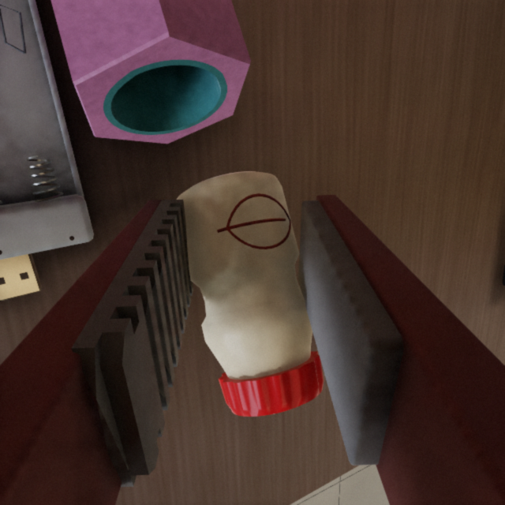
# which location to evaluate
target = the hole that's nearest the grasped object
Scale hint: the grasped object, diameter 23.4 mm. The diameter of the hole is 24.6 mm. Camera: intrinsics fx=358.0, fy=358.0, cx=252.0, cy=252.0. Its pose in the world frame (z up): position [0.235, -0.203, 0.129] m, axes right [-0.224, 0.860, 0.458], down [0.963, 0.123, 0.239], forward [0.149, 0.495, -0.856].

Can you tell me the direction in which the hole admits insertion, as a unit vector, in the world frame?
[-0.84, -0.32, -0.44]
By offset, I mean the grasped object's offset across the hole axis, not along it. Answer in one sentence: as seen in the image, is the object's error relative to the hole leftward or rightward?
Its error is rightward.
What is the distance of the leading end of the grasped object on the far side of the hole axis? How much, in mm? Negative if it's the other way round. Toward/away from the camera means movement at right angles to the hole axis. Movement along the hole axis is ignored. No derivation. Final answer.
-1
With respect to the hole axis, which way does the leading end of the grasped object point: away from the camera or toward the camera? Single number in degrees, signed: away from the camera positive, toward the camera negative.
0.3
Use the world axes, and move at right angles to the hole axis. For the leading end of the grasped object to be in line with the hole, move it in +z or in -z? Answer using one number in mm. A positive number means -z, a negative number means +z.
3
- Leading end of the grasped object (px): [226, 188]
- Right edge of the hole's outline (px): [221, 88]
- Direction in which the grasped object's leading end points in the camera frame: [-0.24, -0.97, 0.11]
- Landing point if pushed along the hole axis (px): [197, 93]
